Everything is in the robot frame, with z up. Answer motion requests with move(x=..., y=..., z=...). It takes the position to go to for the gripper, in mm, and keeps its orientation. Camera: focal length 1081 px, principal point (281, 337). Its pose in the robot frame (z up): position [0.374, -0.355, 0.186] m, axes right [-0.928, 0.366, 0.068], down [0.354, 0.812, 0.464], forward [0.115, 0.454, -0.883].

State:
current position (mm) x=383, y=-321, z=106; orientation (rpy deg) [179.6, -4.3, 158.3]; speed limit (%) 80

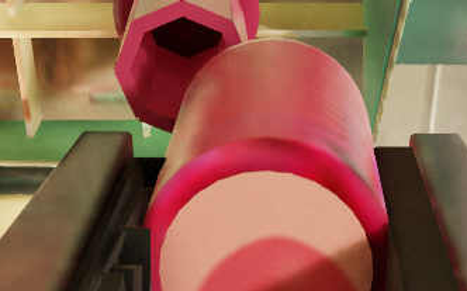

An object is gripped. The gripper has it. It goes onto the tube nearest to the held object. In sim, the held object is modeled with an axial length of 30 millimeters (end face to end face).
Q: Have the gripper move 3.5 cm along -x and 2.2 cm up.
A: move(x=348, y=-321, z=128)
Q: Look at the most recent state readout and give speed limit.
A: 80%
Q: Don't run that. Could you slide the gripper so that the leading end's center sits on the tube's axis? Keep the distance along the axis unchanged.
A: move(x=389, y=-327, z=106)
